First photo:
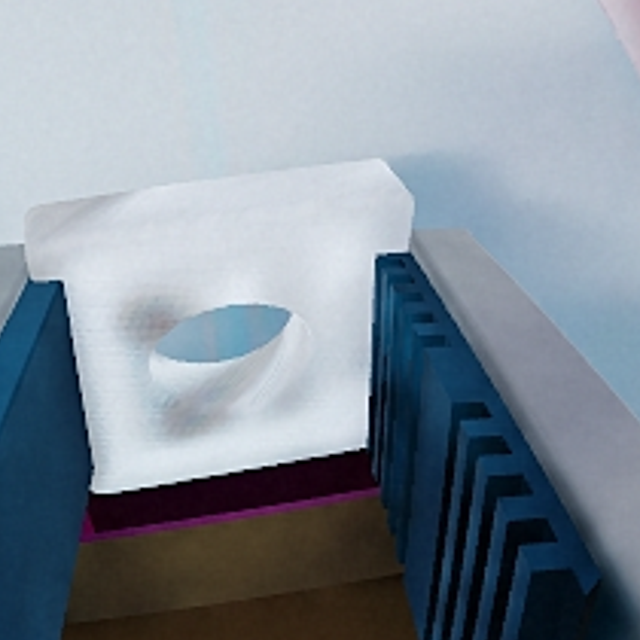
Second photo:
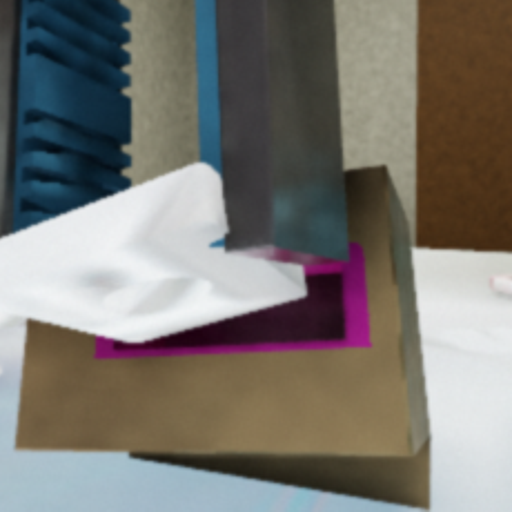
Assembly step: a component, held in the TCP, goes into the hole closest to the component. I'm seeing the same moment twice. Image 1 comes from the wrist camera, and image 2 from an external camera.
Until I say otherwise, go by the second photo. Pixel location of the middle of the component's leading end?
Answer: [215, 297]

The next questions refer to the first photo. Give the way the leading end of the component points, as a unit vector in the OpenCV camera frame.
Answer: [0.06, 0.78, 0.62]

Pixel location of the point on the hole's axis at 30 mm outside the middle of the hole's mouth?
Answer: [177, 208]

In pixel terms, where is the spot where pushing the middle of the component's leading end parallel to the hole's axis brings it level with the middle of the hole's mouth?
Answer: [235, 473]

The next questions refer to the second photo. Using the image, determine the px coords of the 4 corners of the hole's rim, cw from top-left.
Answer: [117, 271], [340, 250], [346, 340], [112, 350]

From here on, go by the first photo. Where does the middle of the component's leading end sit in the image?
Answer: [230, 451]

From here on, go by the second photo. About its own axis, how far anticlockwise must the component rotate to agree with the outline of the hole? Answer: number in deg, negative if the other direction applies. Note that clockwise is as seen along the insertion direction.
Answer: -9

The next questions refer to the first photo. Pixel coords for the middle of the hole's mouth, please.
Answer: [236, 471]

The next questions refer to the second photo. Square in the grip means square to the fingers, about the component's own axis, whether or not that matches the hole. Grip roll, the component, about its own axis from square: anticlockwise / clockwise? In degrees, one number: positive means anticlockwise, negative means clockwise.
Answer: 11

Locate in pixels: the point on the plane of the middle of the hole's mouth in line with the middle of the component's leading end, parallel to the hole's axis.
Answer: [222, 300]

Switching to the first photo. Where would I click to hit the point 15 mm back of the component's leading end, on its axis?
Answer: [225, 334]

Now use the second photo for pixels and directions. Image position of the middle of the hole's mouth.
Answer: [221, 302]

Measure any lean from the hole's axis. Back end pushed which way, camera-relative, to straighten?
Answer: Toward the camera.

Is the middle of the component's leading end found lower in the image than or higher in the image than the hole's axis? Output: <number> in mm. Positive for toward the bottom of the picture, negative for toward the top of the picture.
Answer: -0.4

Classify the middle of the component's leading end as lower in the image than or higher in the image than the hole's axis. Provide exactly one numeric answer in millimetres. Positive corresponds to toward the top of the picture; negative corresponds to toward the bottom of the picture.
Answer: 0.4

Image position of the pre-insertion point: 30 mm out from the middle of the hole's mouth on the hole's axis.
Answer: [115, 269]

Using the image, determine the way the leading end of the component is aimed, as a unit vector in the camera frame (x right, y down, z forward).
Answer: [0.46, 0.38, 0.80]

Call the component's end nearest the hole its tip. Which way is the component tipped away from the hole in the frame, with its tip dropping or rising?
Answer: dropping

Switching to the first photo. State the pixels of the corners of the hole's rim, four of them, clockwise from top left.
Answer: [70, 462], [399, 406], [424, 478], [58, 538]
